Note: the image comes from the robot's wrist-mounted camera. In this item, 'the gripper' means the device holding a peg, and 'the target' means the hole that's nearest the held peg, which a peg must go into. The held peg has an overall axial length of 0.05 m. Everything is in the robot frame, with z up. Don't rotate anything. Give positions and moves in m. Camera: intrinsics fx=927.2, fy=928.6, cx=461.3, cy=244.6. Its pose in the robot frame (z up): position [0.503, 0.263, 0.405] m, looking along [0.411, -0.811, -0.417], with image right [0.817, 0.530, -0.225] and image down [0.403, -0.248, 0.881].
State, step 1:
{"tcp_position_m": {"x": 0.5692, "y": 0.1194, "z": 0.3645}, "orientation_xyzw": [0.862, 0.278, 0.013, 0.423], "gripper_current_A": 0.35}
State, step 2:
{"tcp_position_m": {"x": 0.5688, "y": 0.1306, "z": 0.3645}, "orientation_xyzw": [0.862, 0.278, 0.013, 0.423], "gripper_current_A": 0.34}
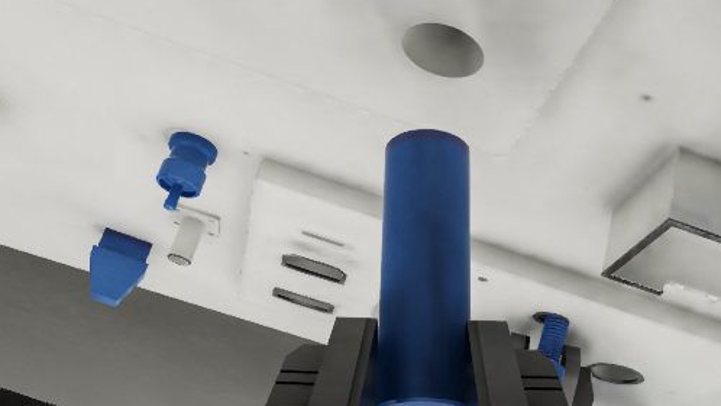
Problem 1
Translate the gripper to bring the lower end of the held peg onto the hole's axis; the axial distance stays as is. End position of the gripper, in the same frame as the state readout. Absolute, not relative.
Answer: {"x": 0.5667, "y": 0.1291, "z": 0.3645}
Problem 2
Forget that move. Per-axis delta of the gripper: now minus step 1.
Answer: {"x": -0.0004, "y": 0.0112, "z": 0.0000}
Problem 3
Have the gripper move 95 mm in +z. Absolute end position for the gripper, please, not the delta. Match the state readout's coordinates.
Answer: {"x": 0.5688, "y": 0.1306, "z": 0.4595}
